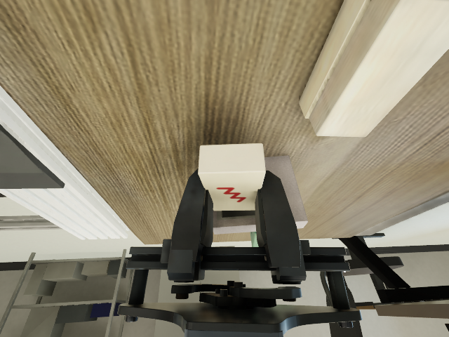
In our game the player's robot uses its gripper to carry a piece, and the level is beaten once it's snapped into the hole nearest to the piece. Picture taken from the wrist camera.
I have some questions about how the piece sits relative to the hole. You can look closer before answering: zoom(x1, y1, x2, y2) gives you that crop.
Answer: zoom(160, 110, 310, 260)
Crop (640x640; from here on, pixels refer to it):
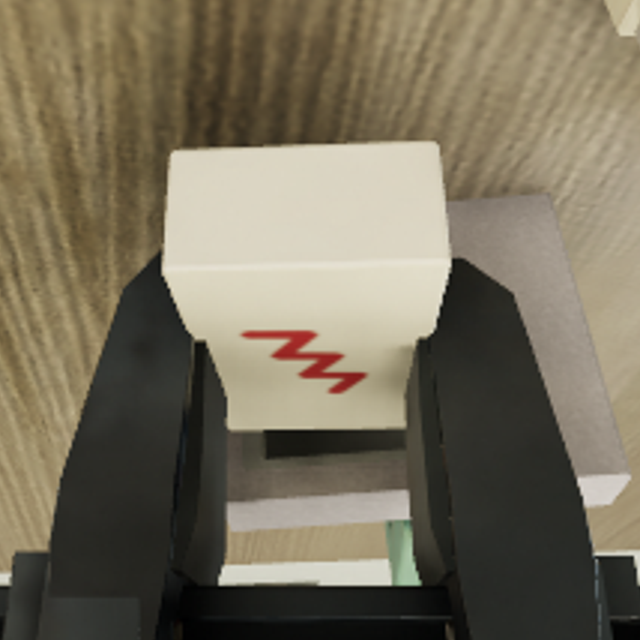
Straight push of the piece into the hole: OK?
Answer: No. Swing the piece's tail end 7.2 deg further from the camera, pivoting on its leading end. Twist it 3.3 deg anticlockwise, as seen from its tail end. Shift the piece 5.2 mm to the right. Then guide it straight in.
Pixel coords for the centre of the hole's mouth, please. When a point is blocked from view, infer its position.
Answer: (349, 406)
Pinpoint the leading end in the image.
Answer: (317, 385)
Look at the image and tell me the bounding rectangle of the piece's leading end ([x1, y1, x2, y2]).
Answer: [227, 341, 410, 432]
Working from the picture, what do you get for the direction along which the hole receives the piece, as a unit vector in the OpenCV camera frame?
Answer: [0.07, 0.56, 0.83]
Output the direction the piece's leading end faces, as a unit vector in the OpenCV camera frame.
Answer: [0.06, 0.45, 0.89]
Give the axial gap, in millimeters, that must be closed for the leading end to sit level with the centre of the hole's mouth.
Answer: 8.6 mm
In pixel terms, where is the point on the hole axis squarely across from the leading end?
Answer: (349, 385)
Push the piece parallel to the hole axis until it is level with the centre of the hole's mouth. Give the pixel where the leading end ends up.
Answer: (319, 407)
